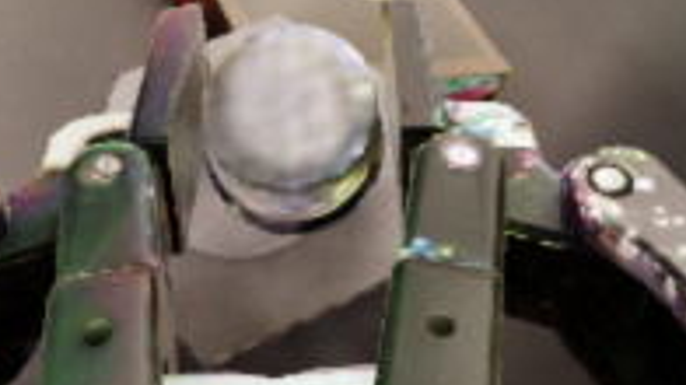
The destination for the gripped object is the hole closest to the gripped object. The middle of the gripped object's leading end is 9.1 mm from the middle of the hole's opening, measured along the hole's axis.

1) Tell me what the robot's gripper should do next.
Tilt the gripped object's tail end 8° away from the camera, pivoting on its leading end. Move the gripped object 9.3 mm left and 3.8 mm away from the camera. Then guide it straight in.
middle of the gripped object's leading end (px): (294, 145)
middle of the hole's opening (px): (247, 165)
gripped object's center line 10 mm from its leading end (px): (291, 122)
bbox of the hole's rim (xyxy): [154, 84, 339, 257]
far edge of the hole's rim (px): (230, 88)
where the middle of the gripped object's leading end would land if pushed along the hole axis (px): (299, 170)
